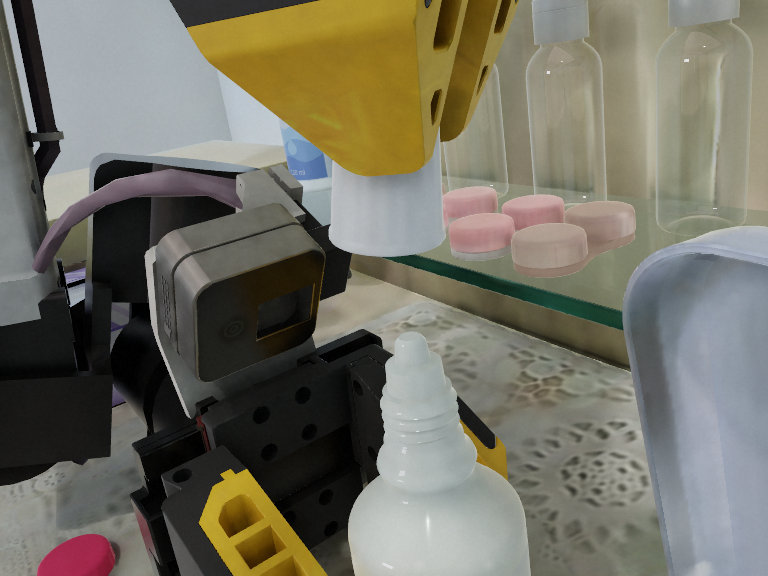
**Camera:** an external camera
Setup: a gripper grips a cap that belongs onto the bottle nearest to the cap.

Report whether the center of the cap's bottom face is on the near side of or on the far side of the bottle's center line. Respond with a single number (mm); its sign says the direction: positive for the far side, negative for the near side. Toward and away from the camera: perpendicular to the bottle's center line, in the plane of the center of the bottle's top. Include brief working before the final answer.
Lower end at (387, 236), bottle at (409, 336)
Gap along the axis ≈ 23.3 mm
Pushed straight on, it lands at (402, 335)
Its miss has a component of 1.6 px to the far side
Scale that way ≈ 1.86 px/mm
Offset = 1.6 / 1.86 = 0.9 mm
So: 0.9

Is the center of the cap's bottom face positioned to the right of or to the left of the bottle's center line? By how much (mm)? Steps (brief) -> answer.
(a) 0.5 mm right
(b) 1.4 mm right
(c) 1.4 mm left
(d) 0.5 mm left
Lower end at (387, 236), bottle at (409, 336)
Gap along the axis ≈ 23.3 mm
Pushed straight on, it lands at (402, 335)
Its miss has a component of 6.3 px left
Scale that way ≈ 4.46 px/mm
Offset = 6.3 / 4.46 = 1.4 mm
So: c

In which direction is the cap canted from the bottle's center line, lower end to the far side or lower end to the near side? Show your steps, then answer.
If it were straight, the cap would be seen about 74° from end-on
It's seen about 71° from end-on
Its top leans 74 - 71 = 3° to the near side, so its lower end points to the far side
So: far side

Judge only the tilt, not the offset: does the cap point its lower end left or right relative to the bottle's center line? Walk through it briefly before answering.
Lower end at (387, 236)
10 mm back along its center line: (386, 190)
If it were straight, that would be at (379, 190)
The difference has a component of 6.9 px right
At about 4.83 px/mm, that's 6.9 / 4.83 = 1.4 mm
Its top leans asin(1.4 / 10) = 8° that way, so its lower end points left
So: left

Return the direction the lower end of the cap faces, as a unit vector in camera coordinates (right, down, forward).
[0.01, 0.92, 0.40]

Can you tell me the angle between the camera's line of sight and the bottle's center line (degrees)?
65 degrees

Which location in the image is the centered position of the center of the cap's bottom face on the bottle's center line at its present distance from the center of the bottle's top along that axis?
(394, 236)
